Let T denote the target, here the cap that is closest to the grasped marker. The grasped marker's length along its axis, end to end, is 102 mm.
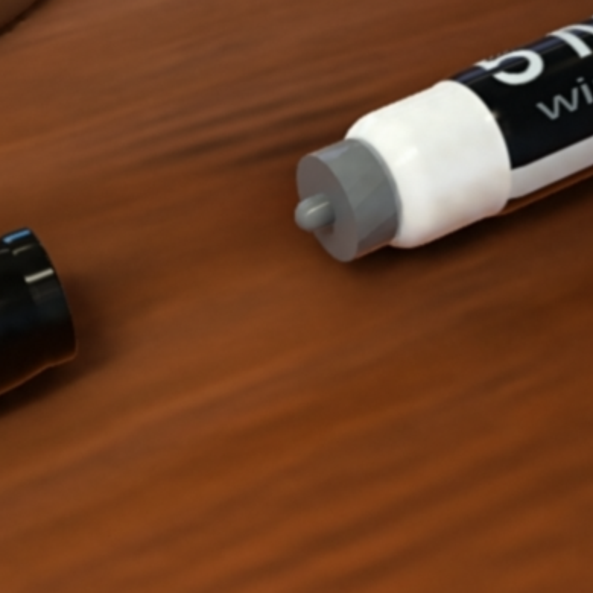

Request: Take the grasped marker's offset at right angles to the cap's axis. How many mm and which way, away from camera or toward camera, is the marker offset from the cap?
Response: 2.3 mm toward the camera.
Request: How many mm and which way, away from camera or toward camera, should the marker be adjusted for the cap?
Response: 2.3 mm away from the camera.
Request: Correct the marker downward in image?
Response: No
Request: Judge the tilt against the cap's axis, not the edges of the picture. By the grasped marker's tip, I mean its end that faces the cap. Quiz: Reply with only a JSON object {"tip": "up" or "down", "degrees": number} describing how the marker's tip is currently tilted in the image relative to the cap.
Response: {"tip": "down", "degrees": 2}
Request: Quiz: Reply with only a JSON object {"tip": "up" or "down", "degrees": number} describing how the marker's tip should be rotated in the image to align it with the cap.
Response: {"tip": "up", "degrees": 2}
